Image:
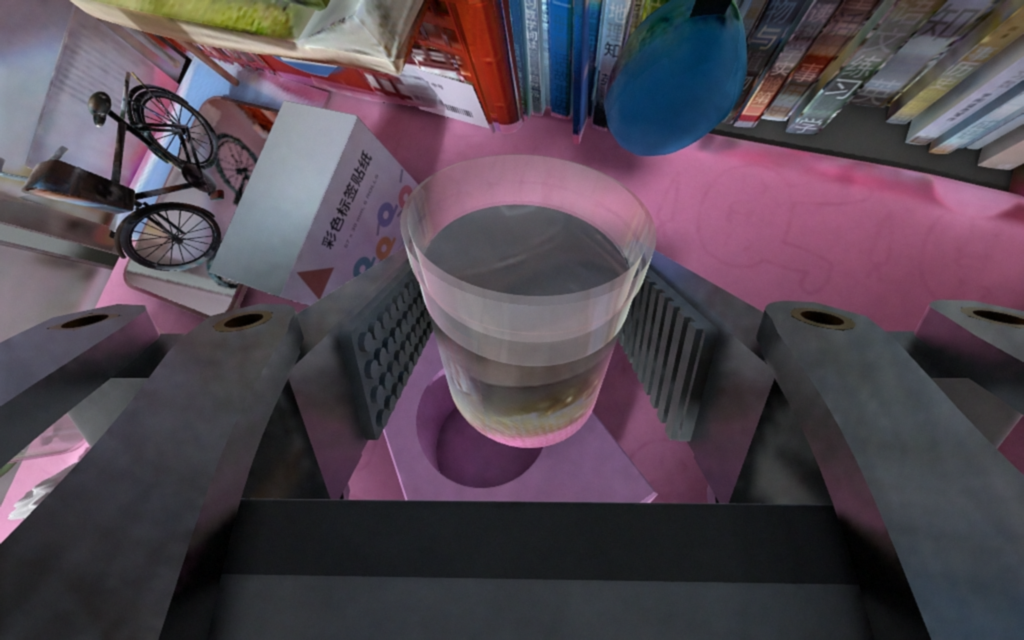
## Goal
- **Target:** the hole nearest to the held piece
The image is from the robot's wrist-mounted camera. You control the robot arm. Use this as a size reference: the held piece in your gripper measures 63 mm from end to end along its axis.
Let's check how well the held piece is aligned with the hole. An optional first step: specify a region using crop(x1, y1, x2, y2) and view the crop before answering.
crop(310, 160, 790, 640)
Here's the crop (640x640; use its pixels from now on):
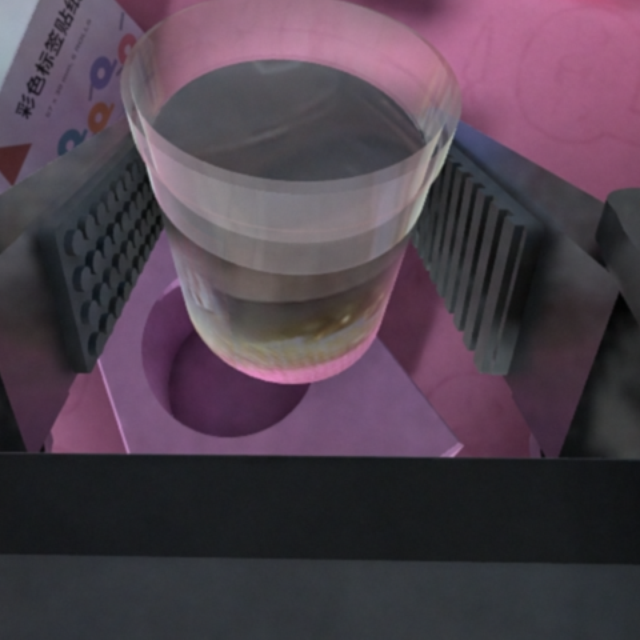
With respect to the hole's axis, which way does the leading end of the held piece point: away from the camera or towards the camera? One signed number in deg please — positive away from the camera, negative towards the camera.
-1
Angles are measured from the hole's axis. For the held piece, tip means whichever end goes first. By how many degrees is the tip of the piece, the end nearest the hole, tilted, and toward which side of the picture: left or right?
3° to the left
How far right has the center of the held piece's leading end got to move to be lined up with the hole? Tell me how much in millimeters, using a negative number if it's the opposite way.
-17
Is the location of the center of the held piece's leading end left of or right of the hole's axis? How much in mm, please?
17 mm right
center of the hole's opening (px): (229, 336)
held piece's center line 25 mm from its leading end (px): (283, 219)
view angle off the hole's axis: 27°
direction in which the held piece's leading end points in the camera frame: [0.01, 0.66, 0.75]
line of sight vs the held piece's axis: 33°
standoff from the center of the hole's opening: 26 mm
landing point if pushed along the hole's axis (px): (285, 328)
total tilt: 3°
